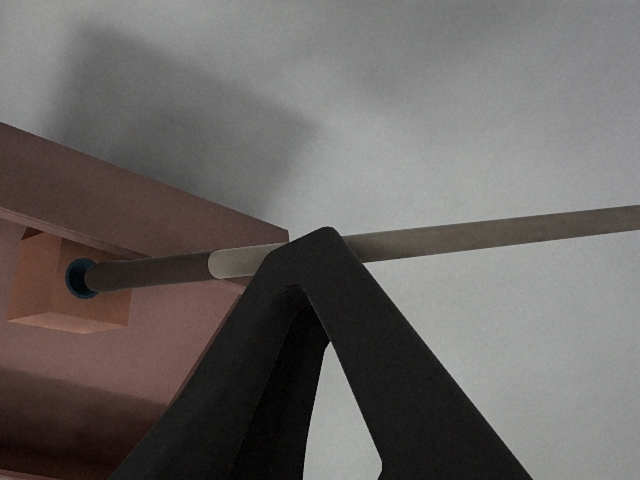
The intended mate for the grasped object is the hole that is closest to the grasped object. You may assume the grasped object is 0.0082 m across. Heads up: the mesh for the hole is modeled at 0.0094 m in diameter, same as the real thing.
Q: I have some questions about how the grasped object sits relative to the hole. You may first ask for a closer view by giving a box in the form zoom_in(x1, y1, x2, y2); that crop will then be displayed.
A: zoom_in(20, 190, 180, 350)
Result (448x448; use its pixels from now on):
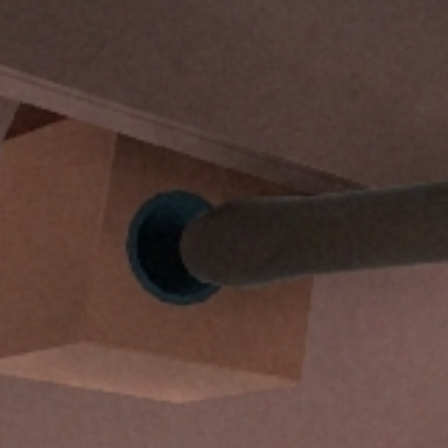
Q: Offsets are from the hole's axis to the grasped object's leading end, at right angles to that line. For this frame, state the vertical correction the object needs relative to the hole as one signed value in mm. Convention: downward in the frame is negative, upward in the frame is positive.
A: +0.7 mm
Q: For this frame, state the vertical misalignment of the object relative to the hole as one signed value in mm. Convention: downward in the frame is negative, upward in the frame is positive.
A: -0.7 mm
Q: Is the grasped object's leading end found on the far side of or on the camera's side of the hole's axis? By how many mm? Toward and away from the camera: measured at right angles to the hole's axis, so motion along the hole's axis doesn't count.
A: 2.9 mm to the camera's side
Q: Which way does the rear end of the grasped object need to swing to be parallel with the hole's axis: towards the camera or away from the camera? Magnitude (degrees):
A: 1° away
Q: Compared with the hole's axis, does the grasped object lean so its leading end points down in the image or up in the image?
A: up
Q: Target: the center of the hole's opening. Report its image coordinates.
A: (181, 247)
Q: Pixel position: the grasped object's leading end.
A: (212, 247)
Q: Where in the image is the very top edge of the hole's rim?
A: (168, 200)
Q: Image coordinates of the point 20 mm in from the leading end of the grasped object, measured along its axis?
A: (347, 231)
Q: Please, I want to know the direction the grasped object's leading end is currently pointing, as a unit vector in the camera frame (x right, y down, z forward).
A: [-0.80, 0.10, 0.59]
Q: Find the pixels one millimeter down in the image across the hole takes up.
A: 10.2
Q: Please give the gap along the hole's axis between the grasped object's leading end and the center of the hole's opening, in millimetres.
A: 9.5
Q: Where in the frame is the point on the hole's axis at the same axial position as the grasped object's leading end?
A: (238, 233)
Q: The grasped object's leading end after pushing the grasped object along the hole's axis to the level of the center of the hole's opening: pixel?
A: (156, 261)
